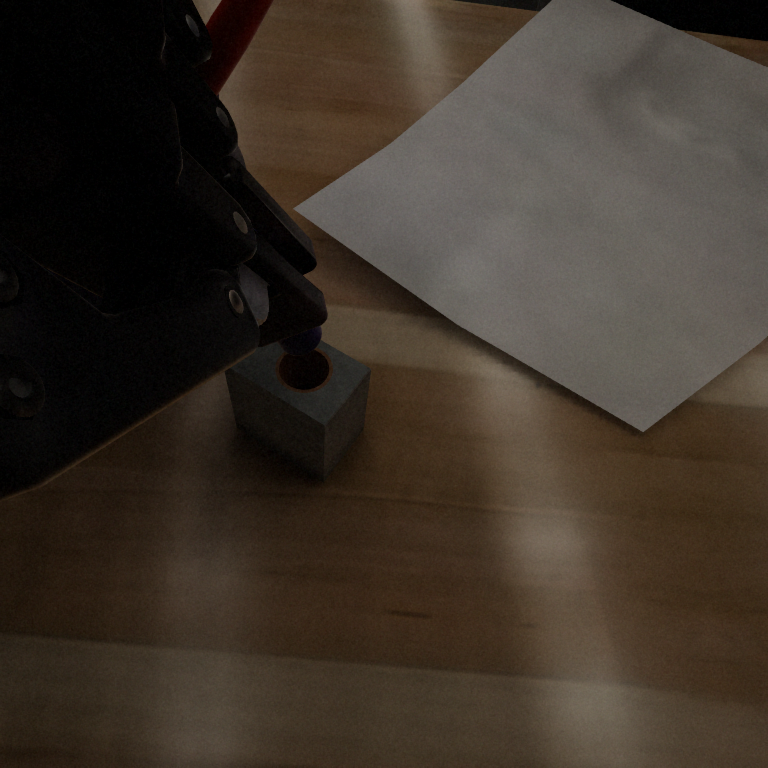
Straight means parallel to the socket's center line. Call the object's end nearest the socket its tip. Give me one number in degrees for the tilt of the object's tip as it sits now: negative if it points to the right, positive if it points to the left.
-17.1°
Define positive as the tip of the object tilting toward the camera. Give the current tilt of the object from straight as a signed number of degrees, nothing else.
-10.2
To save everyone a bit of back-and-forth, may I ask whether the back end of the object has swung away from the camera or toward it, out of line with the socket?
Toward
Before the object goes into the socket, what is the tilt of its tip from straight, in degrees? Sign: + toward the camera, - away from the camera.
-10.2°
